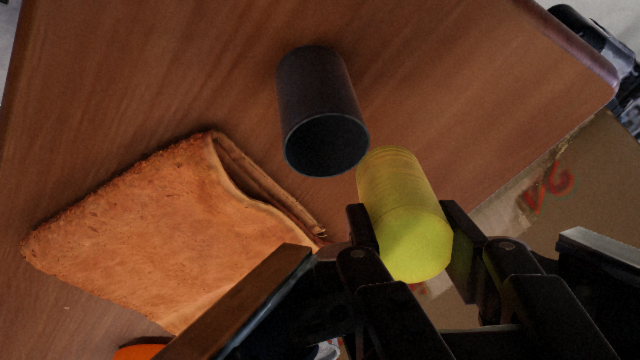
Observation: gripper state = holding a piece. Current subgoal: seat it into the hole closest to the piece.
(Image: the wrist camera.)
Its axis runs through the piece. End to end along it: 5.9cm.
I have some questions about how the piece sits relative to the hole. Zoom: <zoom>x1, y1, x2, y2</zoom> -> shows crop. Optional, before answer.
<zoom>280, 10, 570, 300</zoom>
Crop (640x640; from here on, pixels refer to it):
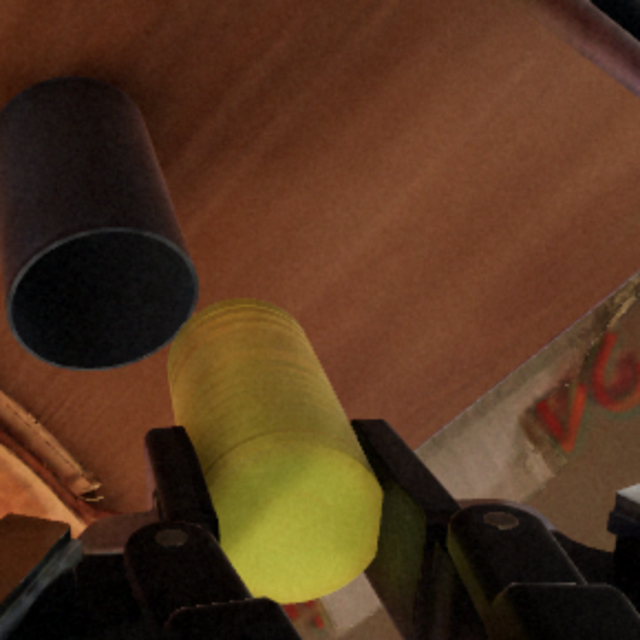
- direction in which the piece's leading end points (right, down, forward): [0.00, -0.43, 0.90]
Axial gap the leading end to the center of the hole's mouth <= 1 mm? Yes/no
no
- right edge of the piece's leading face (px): [308, 345]
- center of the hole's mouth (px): [103, 304]
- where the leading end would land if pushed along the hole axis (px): [210, 281]
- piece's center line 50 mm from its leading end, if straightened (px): [310, 572]
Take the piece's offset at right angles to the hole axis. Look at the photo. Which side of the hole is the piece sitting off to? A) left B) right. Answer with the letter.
B
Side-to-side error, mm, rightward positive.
24.3 mm
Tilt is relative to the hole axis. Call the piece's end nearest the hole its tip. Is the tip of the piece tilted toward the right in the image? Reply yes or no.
yes
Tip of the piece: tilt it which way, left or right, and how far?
2° to the left
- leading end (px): [238, 364]
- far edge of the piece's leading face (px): [253, 424]
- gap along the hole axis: 25.7 mm
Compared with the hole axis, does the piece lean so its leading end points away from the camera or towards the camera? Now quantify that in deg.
away, 23°
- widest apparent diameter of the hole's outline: 184 px
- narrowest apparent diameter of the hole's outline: 133 px
